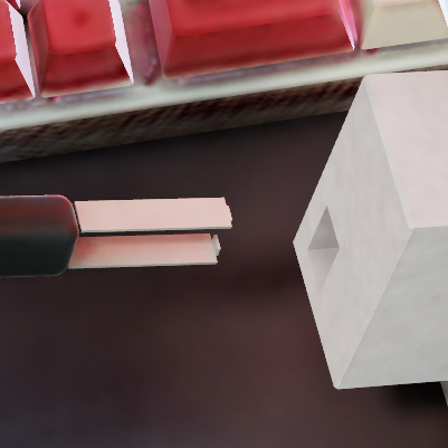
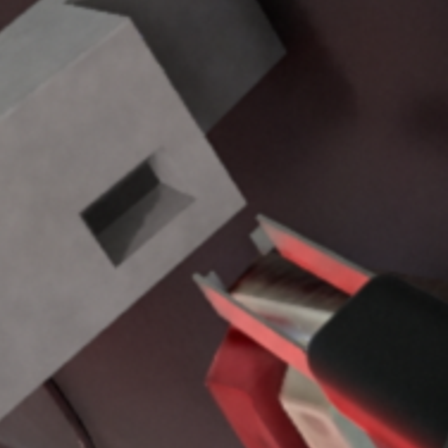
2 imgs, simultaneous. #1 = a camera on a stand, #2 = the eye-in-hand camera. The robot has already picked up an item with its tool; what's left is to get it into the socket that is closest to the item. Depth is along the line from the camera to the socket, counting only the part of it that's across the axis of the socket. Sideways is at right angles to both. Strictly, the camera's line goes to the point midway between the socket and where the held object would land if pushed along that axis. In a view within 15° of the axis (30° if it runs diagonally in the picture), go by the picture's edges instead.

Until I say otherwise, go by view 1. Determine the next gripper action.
Roll the item 2° clockwise, as seen from its back end. Move the item 4 mm toward the bottom of the picture and 6 mm toward the viewer. Then guide it straight in.
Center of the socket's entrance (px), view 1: (323, 249)
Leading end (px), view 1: (223, 230)
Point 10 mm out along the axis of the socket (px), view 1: (266, 253)
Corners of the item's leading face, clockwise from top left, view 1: (227, 197), (234, 226), (219, 264), (211, 235)
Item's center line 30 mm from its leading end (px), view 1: (51, 235)
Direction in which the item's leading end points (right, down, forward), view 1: [0.96, -0.03, 0.29]
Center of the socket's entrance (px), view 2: (139, 206)
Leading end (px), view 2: (237, 262)
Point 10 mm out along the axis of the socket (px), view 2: (172, 223)
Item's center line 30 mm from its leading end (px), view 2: (373, 346)
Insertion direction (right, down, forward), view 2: [-0.49, 0.01, 0.87]
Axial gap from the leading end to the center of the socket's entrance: 15 mm
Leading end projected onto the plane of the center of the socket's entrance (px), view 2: (181, 233)
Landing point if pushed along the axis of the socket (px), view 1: (310, 225)
